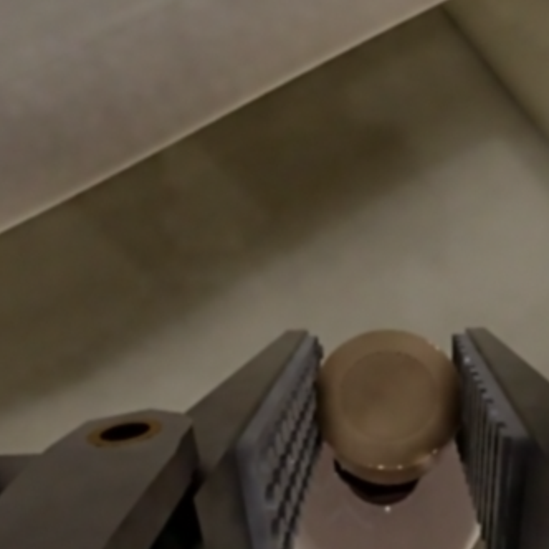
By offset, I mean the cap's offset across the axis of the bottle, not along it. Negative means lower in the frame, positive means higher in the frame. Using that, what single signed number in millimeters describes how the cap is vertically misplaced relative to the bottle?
+4.9 mm

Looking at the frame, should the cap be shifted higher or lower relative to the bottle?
Lower

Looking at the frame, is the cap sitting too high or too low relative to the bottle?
Too high

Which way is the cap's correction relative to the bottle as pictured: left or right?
Left

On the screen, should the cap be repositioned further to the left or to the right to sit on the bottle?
It should be repositioned further to the left.

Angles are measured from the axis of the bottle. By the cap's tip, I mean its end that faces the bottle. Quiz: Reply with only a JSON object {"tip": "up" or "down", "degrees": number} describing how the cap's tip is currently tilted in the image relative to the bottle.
{"tip": "down", "degrees": 4}
